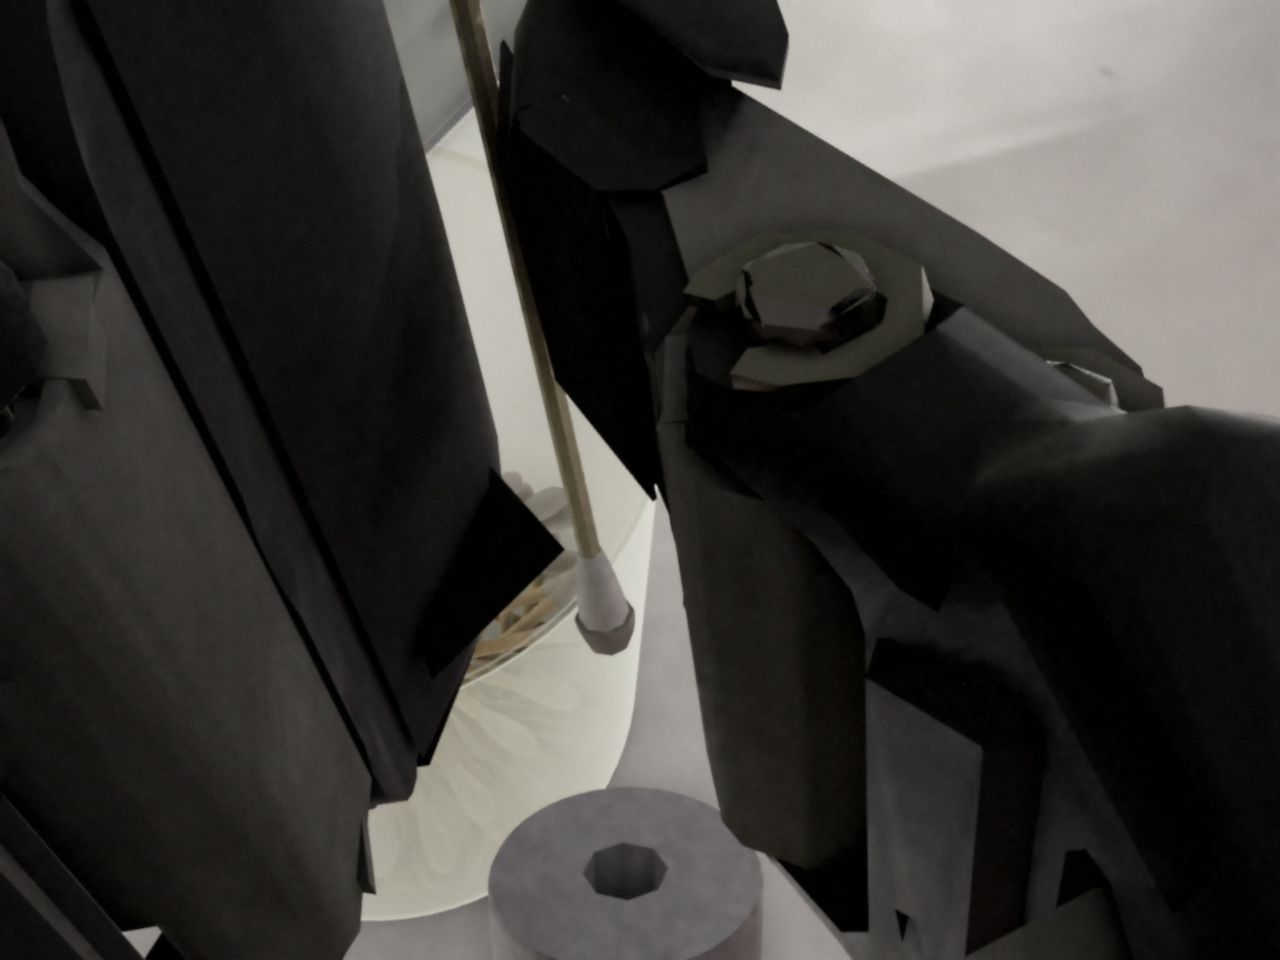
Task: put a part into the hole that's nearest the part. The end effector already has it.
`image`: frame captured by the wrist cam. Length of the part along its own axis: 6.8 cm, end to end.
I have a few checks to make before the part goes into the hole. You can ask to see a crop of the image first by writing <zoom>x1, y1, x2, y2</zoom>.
<zoom>310, 280, 980, 950</zoom>
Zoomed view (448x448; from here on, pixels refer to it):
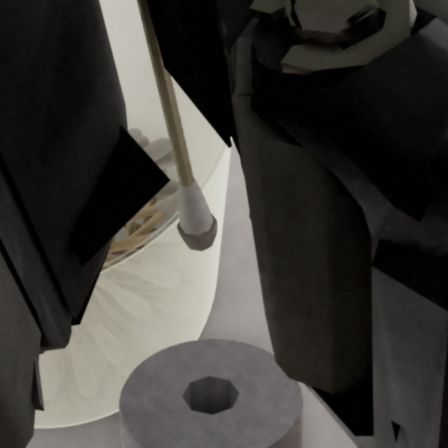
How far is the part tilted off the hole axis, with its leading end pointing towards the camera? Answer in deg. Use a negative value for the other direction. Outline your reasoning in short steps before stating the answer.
If it were straight, the part would be seen about 59° from end-on
It's seen about 44° from end-on
Its rear end leans 59 - 44 = 15° nearer to the camera, so its leading end points further from the camera
=> -15
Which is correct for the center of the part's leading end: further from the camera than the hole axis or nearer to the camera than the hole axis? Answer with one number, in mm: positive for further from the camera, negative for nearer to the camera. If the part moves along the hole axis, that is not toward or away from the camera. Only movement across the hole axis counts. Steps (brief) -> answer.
Leading end at (201, 245), hole at (210, 394)
Gap along the axis ≈ 24.0 mm
Pushed straight in, it lands at (205, 377)
Its miss has a component of 17.9 px further from the camera
Scale that way ≈ 4.32 px/mm
Offset = 17.9 / 4.32 = 4.1 mm
=> 4.1
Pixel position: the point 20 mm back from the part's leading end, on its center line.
(178, 142)
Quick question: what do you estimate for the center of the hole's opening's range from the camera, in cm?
14.3 cm
